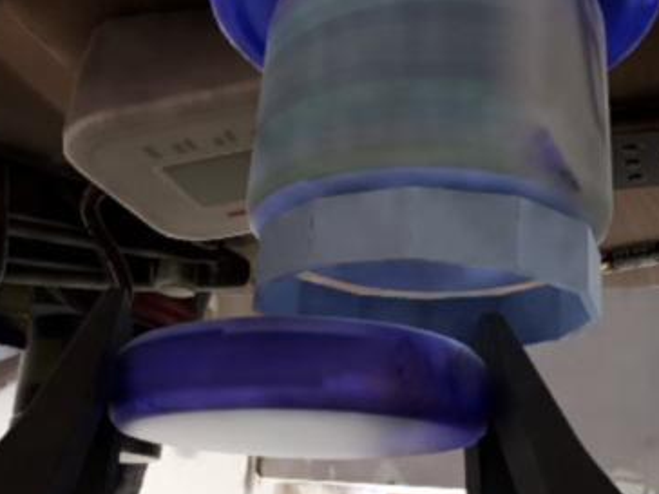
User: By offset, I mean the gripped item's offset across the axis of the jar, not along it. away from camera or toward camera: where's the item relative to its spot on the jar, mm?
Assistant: away from camera, 7.4 mm
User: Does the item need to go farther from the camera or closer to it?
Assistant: Closer to the camera, by 7.4 mm.
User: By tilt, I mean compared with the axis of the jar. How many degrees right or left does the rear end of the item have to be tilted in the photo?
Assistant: 2° left.
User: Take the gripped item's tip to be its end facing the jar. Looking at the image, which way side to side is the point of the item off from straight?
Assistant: Left
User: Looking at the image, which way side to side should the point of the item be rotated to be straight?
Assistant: Right
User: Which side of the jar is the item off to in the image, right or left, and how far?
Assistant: Left, 18.0 mm
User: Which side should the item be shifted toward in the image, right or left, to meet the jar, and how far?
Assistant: Right, 18.0 mm
